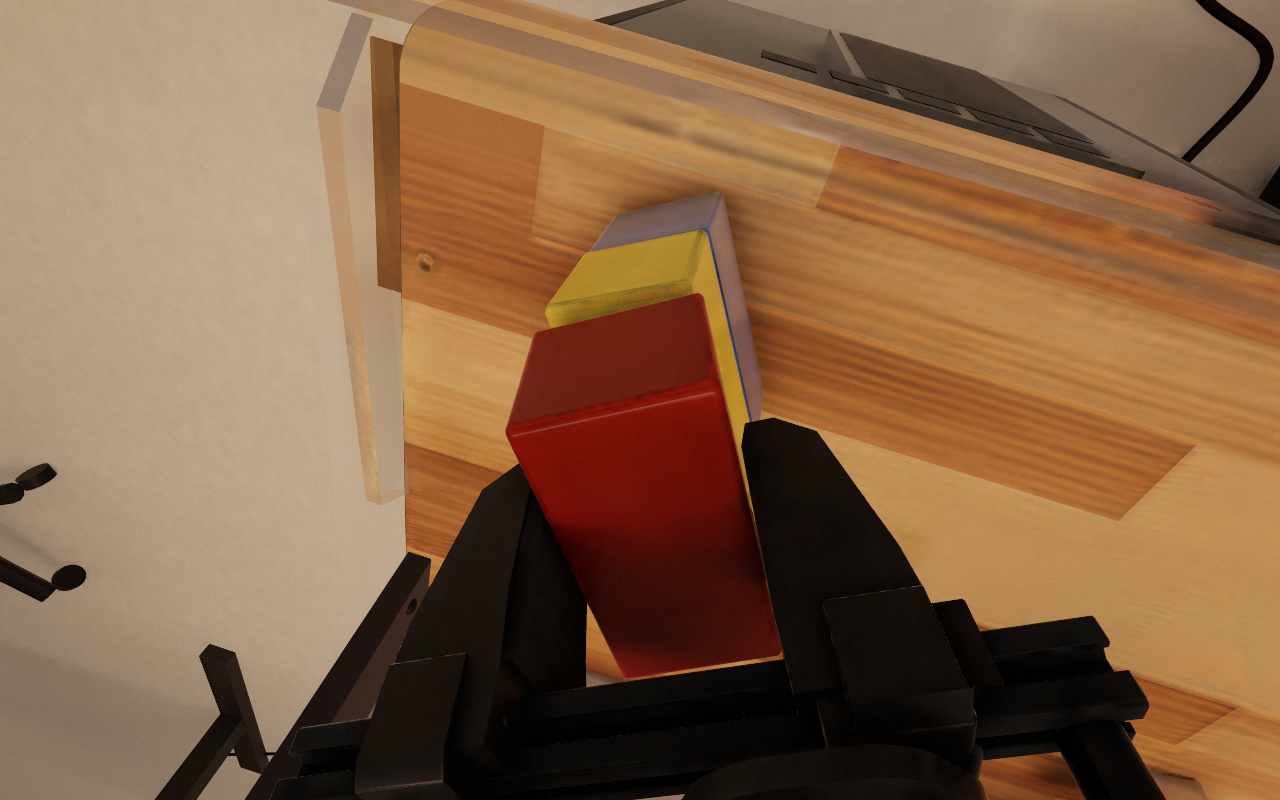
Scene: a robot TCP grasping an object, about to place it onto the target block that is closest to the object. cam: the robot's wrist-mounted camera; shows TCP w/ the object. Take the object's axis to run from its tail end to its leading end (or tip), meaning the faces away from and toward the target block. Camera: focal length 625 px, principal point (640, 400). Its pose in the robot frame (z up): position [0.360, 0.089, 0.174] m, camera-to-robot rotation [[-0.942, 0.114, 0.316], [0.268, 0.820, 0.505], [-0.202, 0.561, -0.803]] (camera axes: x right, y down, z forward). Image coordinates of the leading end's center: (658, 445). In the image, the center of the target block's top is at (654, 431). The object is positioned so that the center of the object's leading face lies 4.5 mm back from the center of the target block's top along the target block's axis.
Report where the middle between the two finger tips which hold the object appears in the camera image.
(656, 476)

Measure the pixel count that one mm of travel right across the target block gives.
5.0

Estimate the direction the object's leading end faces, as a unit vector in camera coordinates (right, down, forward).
[0.00, -0.56, 0.83]

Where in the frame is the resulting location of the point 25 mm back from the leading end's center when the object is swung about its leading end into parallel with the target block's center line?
(631, 541)

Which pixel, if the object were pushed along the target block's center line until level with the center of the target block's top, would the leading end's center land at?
(662, 431)

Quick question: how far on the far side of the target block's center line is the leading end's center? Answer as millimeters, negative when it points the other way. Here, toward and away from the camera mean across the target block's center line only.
-0.5

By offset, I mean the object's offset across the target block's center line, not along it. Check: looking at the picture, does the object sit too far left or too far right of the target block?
Too far right

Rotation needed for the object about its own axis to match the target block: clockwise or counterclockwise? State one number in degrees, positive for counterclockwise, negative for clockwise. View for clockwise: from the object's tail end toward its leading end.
1

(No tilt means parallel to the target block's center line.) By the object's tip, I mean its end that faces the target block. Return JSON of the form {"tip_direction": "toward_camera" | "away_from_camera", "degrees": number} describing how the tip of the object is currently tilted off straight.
{"tip_direction": "away_from_camera", "degrees": 3}

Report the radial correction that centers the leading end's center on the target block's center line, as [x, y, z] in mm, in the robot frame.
[1.6, -0.2, 0.0]

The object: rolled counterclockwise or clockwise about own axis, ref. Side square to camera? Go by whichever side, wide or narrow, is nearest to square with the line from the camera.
counterclockwise

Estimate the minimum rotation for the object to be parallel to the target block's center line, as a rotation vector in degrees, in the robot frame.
[2, 11, 0]
